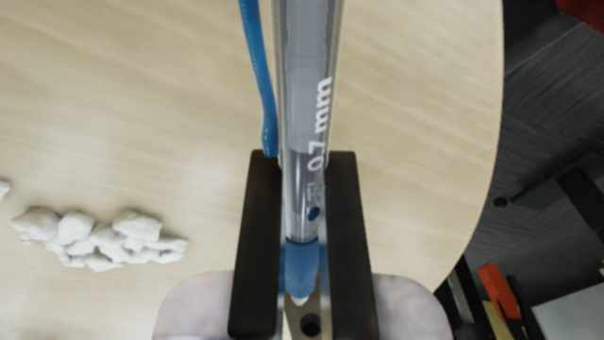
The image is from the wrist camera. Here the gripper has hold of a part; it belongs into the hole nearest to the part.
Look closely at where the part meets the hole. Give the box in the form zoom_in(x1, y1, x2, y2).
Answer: zoom_in(230, 230, 340, 340)
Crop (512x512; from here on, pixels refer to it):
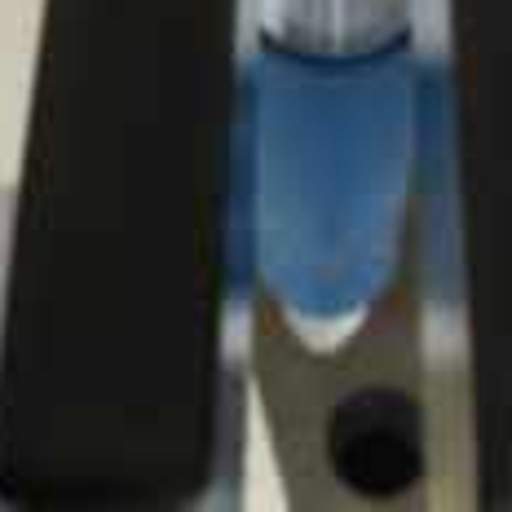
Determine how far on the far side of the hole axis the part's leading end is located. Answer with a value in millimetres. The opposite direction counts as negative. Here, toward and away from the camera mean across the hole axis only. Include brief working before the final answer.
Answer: Leading end at (323, 331), hole at (377, 440)
Gap along the axis ≈ 12.4 mm
Pushed straight in, it lands at (331, 378)
Its miss has a component of 68.4 px to the far side
Scale that way ≈ 11.58 px/mm
Offset = 68.4 / 11.58 = 5.9 mm
So: 5.9
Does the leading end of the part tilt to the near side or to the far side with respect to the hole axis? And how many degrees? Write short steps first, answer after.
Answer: If it were straight, the part would be seen about 19° from end-on
It's seen about 19° from end-on
Its rear end leans 19 - 19 = 0°
So: 0°
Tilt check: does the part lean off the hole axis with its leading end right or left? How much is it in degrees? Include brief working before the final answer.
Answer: Leading end at (323, 331)
50 mm back along its center line: (325, 45)
If it were straight, that would be at (276, 44)
The difference has a component of 48.4 px right
At about 16.45 px/mm, that's 48.4 / 16.45 = 2.9 mm
Its rear end leans asin(2.9 / 50) = 3° that way, so its leading end points left
So: Left, 3°
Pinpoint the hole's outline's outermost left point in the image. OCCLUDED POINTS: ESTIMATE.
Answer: (325, 448)
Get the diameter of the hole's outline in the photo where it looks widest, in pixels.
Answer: 112 px
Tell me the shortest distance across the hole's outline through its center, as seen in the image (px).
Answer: 104 px
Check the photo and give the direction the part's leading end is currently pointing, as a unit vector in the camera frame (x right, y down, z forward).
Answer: [-0.01, 0.66, 0.75]
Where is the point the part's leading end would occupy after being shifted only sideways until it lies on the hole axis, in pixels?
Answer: (372, 396)
